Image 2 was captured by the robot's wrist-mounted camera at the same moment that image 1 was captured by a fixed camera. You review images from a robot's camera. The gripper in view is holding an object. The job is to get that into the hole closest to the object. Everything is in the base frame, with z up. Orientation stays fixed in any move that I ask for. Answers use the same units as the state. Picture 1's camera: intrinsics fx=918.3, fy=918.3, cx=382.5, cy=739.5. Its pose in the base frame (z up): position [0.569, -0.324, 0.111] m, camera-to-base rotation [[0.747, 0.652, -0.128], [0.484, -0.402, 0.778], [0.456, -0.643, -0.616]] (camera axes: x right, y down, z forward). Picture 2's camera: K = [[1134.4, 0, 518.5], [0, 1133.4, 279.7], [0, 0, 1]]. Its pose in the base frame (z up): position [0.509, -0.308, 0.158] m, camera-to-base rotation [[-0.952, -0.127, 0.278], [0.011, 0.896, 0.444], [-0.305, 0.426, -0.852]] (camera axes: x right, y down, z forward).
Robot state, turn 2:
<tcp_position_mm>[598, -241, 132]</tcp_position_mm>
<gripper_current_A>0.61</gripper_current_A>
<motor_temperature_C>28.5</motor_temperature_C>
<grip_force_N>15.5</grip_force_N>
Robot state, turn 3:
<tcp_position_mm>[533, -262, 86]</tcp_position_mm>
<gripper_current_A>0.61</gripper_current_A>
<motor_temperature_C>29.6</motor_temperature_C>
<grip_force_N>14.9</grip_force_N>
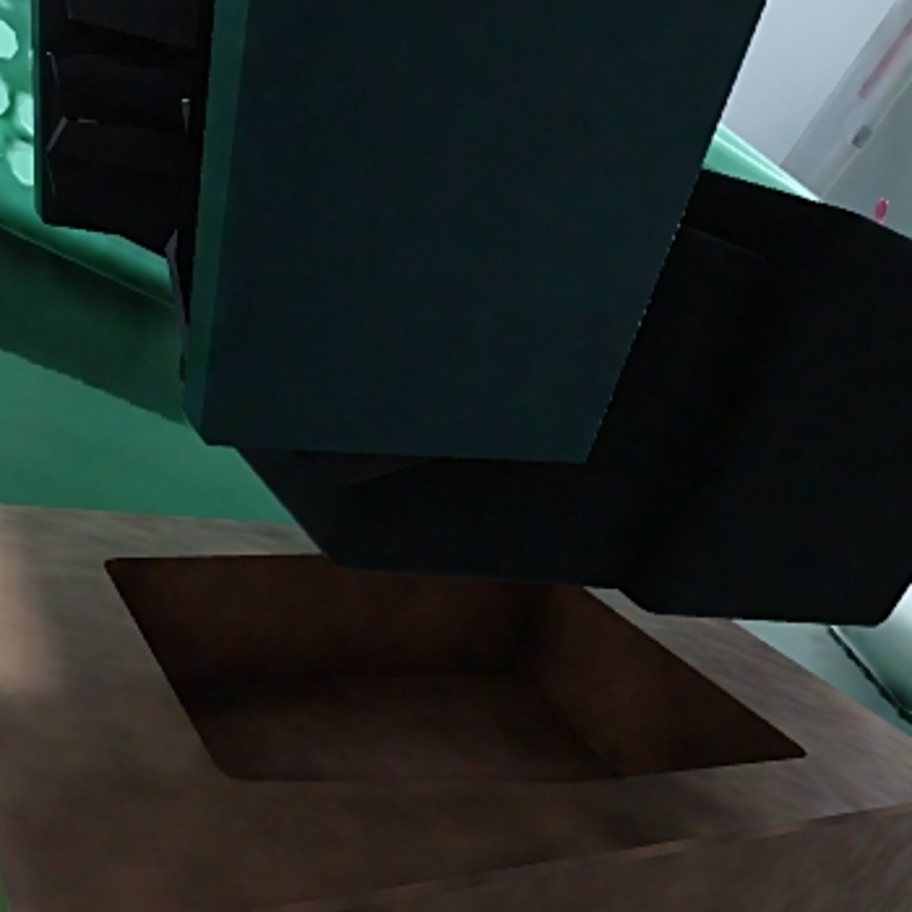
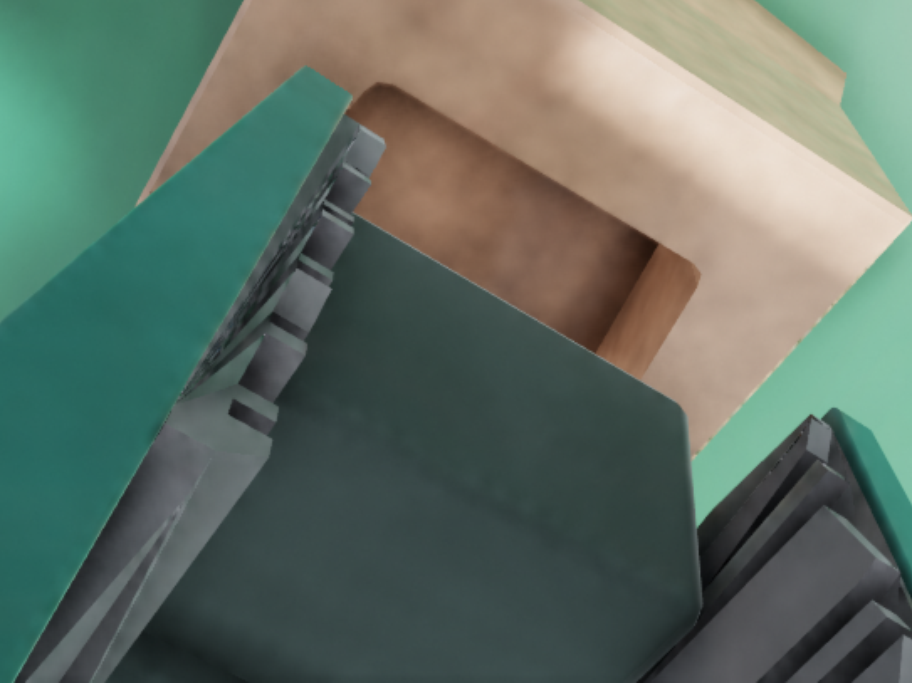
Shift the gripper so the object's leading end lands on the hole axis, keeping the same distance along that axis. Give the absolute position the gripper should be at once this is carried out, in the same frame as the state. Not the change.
[531, -265, 86]
